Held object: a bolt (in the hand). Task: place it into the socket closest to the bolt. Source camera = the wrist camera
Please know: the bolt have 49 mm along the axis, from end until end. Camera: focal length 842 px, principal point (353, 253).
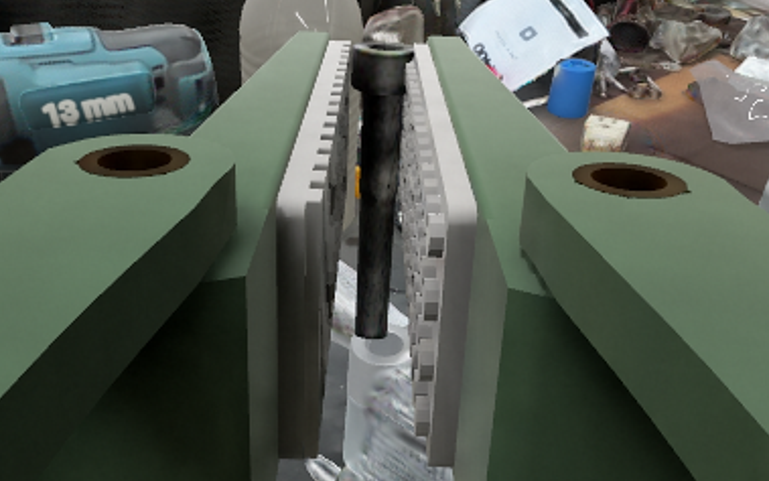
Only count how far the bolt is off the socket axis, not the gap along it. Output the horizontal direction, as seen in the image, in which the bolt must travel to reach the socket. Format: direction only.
right
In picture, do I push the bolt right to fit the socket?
Yes
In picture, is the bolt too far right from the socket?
No
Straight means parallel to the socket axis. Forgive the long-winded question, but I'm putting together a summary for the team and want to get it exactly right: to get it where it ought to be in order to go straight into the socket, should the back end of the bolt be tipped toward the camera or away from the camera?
Toward
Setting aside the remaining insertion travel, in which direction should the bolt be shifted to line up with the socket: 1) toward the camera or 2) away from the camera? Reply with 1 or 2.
2
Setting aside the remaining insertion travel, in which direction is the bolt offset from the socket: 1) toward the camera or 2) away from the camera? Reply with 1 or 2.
1
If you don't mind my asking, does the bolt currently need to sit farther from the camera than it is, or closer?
farther
